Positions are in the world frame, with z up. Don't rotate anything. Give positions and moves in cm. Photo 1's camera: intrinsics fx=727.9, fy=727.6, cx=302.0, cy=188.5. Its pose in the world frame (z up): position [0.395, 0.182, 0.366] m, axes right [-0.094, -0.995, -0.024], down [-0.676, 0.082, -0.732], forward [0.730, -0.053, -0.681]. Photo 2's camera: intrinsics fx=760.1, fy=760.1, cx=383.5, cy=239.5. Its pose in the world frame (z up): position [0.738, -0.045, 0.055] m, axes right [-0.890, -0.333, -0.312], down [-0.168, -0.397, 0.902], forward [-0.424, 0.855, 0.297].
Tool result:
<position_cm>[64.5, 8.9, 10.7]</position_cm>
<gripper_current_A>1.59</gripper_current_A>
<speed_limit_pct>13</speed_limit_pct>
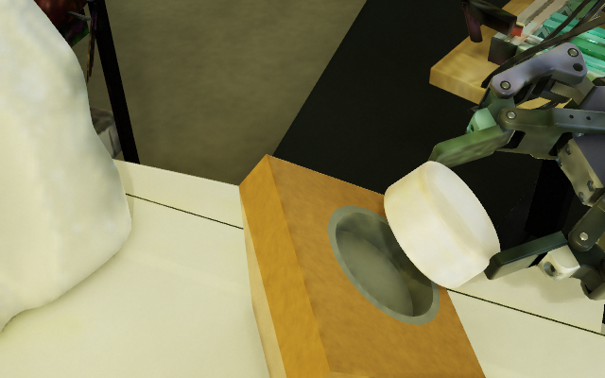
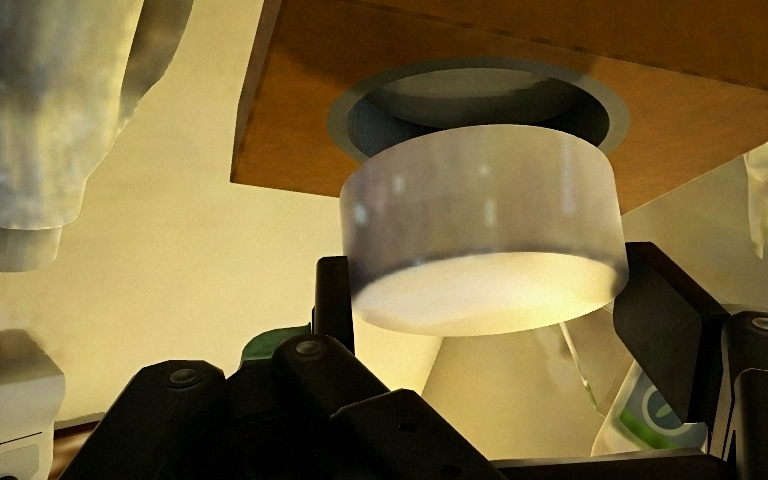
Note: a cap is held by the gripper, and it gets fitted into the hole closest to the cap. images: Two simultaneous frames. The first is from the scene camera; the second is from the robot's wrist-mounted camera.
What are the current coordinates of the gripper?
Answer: [64.5, 8.9, 10.7]
